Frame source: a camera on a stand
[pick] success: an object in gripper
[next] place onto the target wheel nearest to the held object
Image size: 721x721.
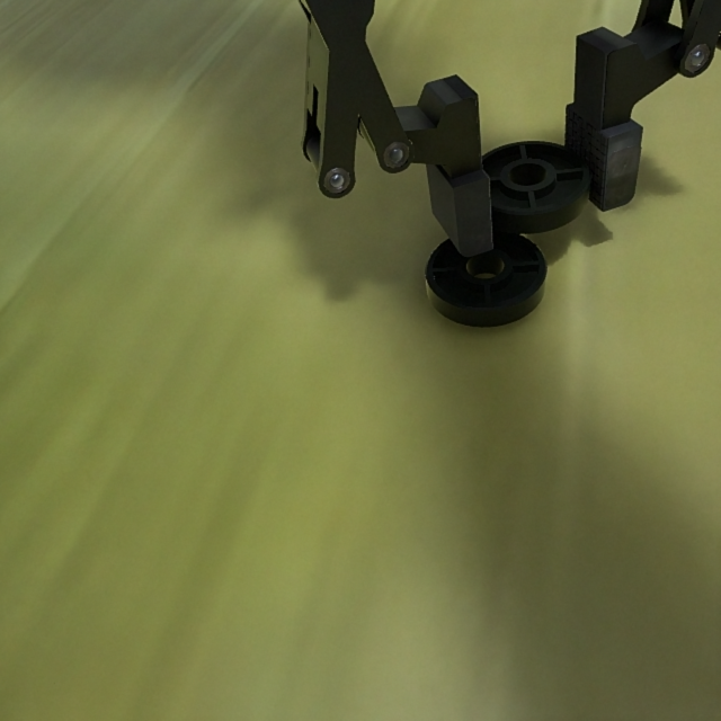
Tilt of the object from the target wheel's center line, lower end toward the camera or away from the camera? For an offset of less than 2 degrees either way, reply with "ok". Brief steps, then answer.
Lower end at (526, 197)
10 mm back along its center line: (528, 159)
If it were straight, that would be at (528, 159)
The difference has a component of 0.3 px toward the camera
At about 2.67 px/mm, that's 0.3 / 2.67 = 0.1 mm
Its back end leans asin(0.1 / 10) = 1° that way, so its lower end points away from the camera
Answer: ok
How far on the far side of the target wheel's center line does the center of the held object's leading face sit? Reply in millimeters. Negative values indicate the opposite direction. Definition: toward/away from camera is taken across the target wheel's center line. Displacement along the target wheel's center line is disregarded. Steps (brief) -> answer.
Lower end at (526, 197), target wheel at (485, 265)
Gap along the axis ≈ 5.9 mm
Pushed straight on, it lands at (525, 217)
Its miss has a component of 47.6 px away from the camera
Scale that way ≈ 2.87 px/mm
Offset = 47.6 / 2.87 = 16.6 mm
Answer: +16.6
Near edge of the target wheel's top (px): (482, 309)
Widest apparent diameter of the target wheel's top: 123 px
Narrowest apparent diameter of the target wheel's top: 82 px
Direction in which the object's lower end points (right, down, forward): [0.17, 0.62, 0.76]
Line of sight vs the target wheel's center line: 48 degrees
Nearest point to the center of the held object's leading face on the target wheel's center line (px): (484, 245)
